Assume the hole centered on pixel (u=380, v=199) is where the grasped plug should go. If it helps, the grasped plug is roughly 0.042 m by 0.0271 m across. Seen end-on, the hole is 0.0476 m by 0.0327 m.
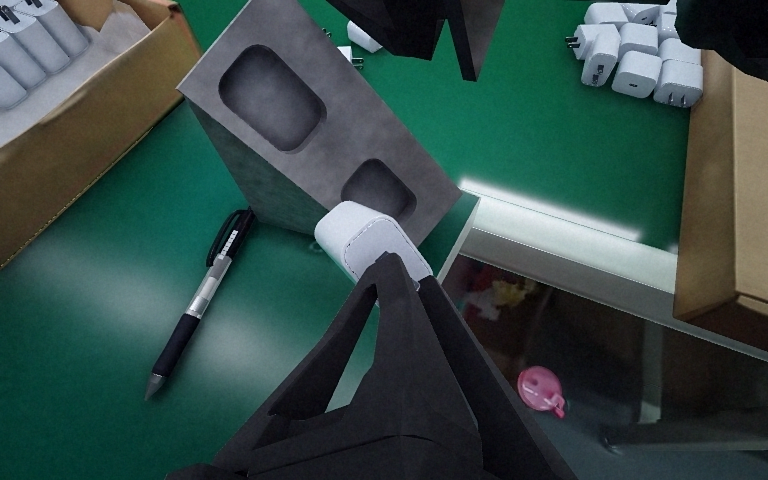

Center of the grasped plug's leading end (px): (354, 243)
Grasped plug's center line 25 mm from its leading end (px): (373, 256)
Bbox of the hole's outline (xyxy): [333, 151, 422, 242]
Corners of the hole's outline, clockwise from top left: (372, 151), (422, 202), (388, 242), (333, 196)
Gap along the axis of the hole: 31 mm
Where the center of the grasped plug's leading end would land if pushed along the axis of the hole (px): (335, 222)
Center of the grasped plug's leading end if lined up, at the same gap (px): (405, 216)
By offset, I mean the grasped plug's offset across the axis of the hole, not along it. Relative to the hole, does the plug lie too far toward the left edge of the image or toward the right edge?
It lies too far toward the left edge.
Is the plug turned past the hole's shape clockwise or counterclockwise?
clockwise
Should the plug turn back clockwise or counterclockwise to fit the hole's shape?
counterclockwise
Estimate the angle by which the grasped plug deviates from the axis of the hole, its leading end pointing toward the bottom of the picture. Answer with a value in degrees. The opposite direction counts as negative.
+9
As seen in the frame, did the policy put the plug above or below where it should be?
Below
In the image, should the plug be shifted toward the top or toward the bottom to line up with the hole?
Toward the top
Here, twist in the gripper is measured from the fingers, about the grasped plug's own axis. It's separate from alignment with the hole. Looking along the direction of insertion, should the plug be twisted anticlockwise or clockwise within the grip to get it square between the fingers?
anticlockwise
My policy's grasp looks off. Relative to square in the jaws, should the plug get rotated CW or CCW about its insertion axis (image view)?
CCW
